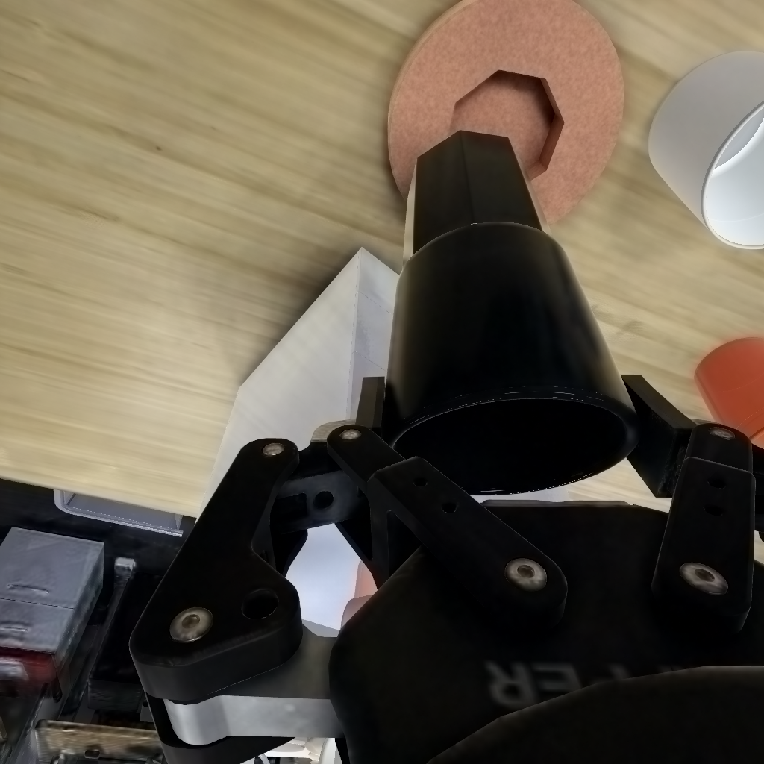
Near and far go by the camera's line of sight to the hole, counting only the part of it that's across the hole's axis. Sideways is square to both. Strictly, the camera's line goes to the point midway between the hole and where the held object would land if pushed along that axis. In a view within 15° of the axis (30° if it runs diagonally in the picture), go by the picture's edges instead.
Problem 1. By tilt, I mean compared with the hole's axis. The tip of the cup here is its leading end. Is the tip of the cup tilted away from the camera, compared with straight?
No
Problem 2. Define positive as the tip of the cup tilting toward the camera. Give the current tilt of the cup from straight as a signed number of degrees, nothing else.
13
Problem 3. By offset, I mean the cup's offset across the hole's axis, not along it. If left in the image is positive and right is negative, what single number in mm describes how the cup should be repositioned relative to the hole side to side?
-24.1 mm
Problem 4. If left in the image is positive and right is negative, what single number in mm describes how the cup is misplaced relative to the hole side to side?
+24.1 mm
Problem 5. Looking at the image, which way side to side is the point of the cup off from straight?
Right
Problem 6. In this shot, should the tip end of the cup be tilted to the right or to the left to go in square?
It should be tilted to the left.
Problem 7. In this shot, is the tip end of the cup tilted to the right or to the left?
It's tilted to the right.
